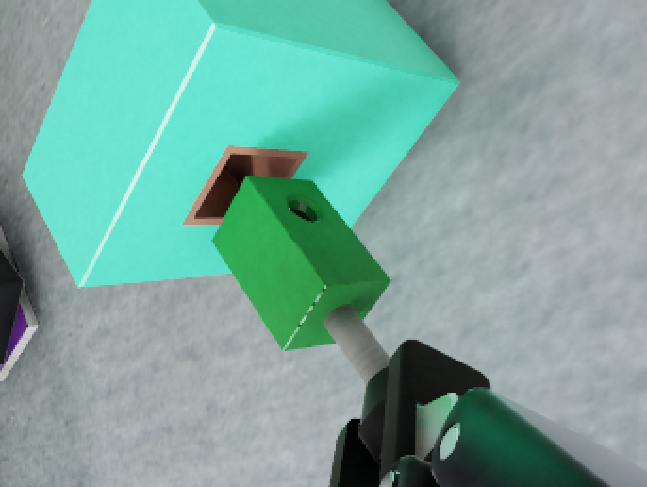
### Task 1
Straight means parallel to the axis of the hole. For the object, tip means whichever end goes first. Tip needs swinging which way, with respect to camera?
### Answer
Toward the camera.
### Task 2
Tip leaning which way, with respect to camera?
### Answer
Away from the camera.
